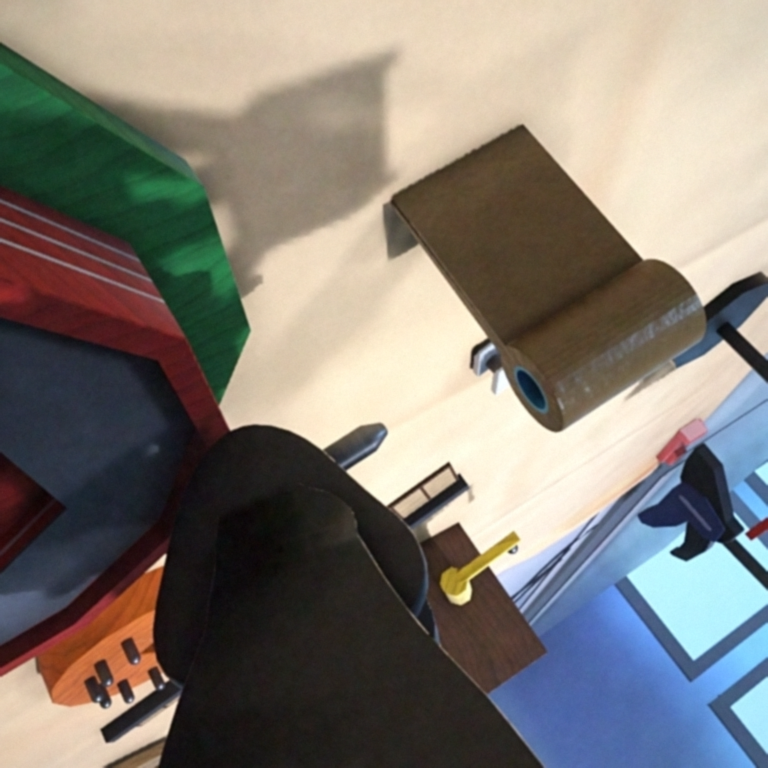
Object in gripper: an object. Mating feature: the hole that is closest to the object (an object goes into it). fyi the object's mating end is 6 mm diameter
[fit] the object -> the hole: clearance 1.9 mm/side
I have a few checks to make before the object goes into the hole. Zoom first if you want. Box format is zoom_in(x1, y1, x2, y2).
zoom_in(240, 220, 560, 540)
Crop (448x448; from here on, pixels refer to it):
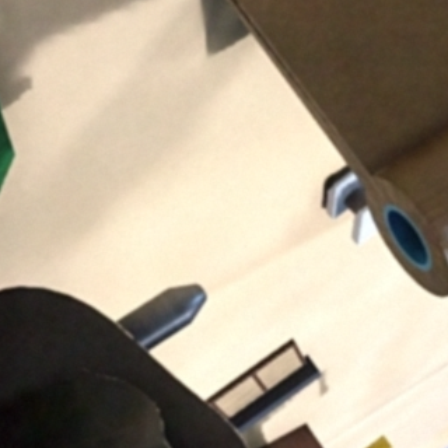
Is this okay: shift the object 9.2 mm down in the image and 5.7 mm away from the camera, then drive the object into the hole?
Yes. It's already straight, so go ahead.
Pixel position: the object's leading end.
(203,290)
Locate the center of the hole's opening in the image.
(407,237)
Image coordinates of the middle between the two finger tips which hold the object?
(54,354)
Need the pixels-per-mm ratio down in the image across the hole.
6.7
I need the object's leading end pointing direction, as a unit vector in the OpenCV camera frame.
[0.83, -0.52, 0.21]
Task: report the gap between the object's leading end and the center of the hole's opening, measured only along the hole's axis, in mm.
31.5 mm
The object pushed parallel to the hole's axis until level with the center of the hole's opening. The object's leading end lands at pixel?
(384,178)
